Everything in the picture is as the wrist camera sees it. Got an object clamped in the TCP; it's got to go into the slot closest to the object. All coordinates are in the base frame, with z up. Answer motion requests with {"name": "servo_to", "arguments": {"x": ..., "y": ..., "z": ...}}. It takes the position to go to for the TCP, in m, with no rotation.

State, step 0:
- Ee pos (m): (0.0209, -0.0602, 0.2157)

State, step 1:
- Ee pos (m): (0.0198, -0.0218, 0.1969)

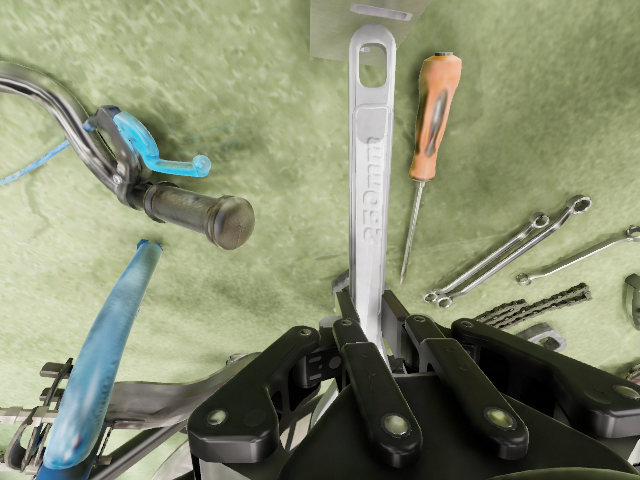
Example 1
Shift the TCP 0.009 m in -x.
{"name": "servo_to", "arguments": {"x": 0.0108, "y": -0.0218, "z": 0.1969}}
